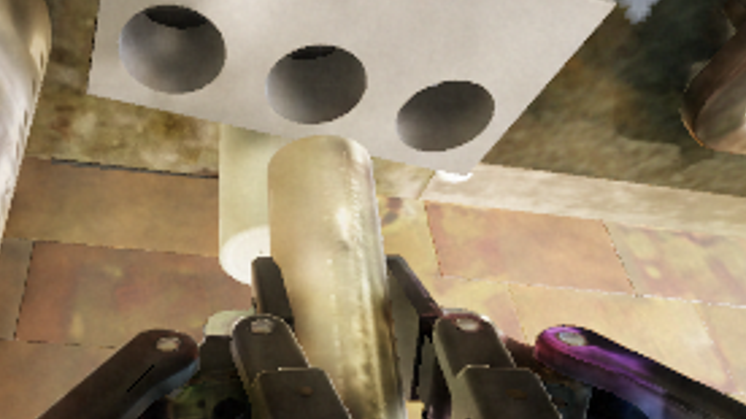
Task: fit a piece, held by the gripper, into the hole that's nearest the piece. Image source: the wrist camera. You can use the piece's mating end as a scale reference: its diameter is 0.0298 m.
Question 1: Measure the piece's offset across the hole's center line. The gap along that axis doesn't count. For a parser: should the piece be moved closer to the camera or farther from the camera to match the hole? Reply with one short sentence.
It should be moved closer to the camera.
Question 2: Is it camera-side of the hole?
No.
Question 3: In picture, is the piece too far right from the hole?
No
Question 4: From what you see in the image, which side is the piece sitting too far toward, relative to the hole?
The left
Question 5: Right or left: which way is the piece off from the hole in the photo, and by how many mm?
Left, 1.7 mm
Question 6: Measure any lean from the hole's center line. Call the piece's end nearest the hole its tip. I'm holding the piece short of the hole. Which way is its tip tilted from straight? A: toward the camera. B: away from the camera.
A
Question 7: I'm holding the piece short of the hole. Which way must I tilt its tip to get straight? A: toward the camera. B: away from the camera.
B
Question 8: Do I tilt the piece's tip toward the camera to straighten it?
No.
